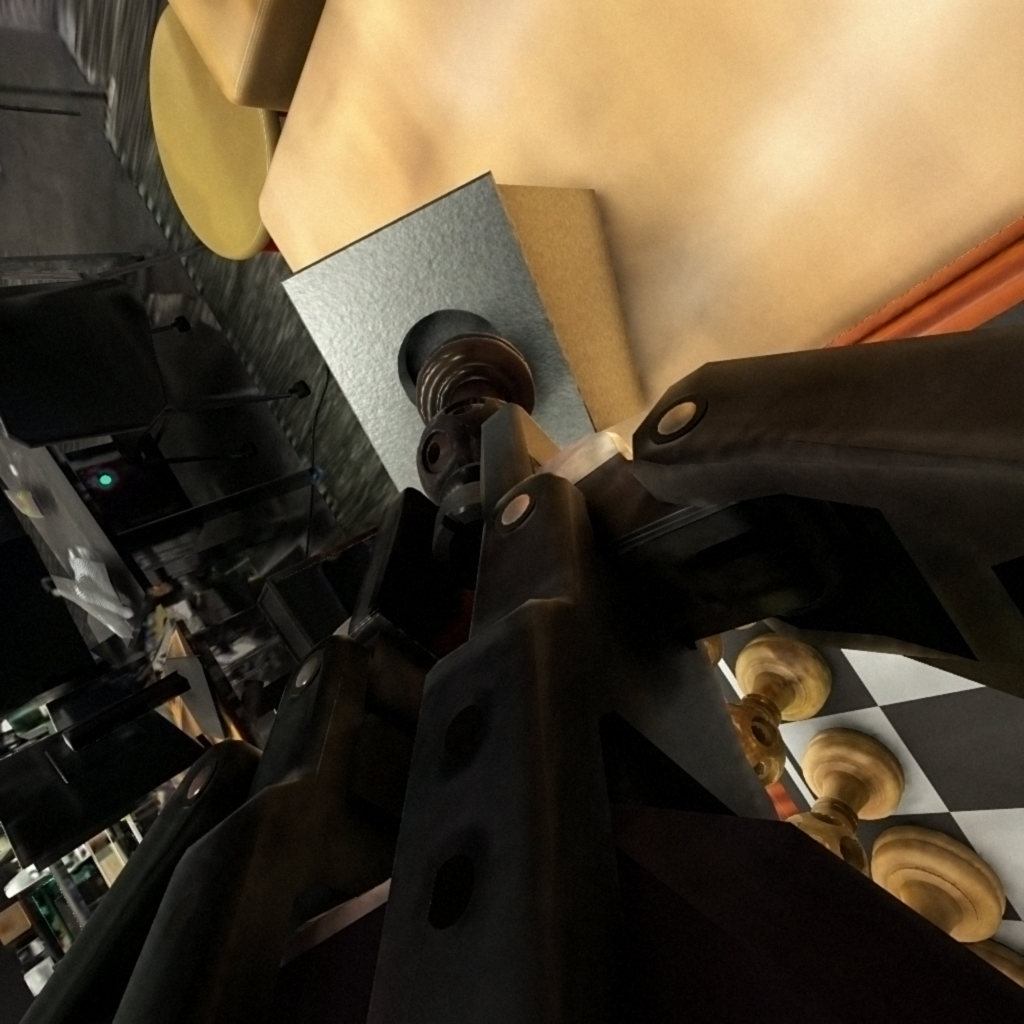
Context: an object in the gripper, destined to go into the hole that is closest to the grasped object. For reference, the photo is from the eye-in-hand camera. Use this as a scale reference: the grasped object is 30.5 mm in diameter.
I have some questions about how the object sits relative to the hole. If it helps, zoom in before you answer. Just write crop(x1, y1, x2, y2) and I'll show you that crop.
crop(370, 280, 610, 520)
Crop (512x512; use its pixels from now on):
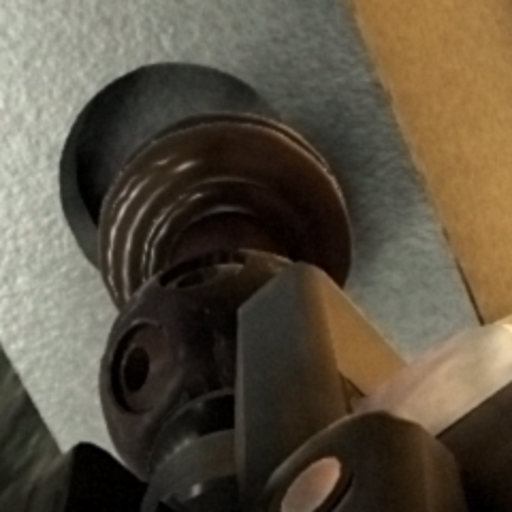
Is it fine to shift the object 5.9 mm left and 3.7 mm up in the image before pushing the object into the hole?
Not yet. Tilt the object's back end 5° left and 7° up in the image, pivoting on its leading end. Then make that move, and slide it straight in.
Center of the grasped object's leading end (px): (223, 229)
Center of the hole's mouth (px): (180, 188)
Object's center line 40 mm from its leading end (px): (234, 363)
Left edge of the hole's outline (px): (58, 188)
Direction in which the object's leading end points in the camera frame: [-0.08, -0.51, 0.86]
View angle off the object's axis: 19°
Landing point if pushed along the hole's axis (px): (226, 217)
